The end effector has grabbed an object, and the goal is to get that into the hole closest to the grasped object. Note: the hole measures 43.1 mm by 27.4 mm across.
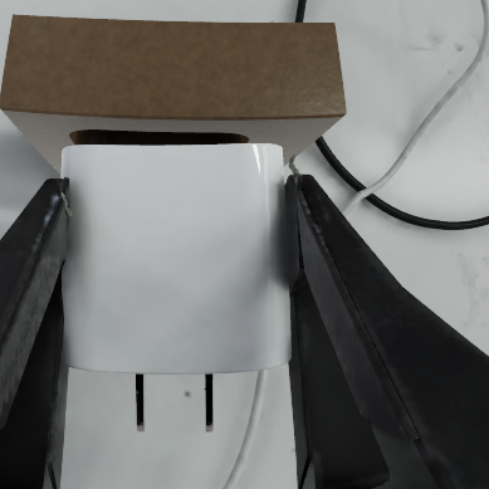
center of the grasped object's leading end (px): [172, 155]
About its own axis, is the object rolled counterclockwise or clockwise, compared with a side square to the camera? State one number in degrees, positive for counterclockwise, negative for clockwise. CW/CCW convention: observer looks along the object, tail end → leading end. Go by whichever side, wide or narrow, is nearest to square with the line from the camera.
2
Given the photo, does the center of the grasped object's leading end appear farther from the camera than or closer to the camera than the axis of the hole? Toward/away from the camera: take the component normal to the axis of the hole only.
closer
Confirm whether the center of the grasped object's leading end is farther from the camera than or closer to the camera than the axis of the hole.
closer
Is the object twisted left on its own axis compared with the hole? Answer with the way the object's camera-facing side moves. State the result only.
yes
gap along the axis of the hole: 7.6 mm
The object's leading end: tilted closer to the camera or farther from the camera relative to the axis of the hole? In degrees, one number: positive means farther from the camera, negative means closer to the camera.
-3
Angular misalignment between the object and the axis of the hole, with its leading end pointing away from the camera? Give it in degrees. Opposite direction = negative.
-3
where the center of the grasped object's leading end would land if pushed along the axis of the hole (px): [173, 120]
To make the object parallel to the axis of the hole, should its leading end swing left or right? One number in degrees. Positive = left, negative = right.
-1
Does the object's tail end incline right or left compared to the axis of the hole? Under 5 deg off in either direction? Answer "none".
none
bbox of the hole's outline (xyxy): [69, 129, 248, 156]
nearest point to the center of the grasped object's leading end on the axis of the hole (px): [158, 174]
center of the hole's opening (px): [158, 145]
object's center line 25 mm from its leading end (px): [173, 277]
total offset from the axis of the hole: 24.2 mm
